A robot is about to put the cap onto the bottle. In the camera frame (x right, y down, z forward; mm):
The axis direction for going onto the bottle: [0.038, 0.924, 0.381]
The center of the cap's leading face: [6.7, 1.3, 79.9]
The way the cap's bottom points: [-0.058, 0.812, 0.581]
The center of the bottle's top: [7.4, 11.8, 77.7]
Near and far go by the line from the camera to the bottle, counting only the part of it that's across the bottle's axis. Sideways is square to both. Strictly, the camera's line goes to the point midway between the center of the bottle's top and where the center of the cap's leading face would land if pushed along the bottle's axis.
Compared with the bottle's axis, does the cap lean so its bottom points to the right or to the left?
Left
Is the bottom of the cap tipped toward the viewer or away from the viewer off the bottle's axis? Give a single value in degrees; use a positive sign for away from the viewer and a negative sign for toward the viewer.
+13
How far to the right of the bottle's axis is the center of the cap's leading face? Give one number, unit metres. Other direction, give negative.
-0.0008
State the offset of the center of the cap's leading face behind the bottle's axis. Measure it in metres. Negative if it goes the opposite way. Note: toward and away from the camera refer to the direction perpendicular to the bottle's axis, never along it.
+0.0060
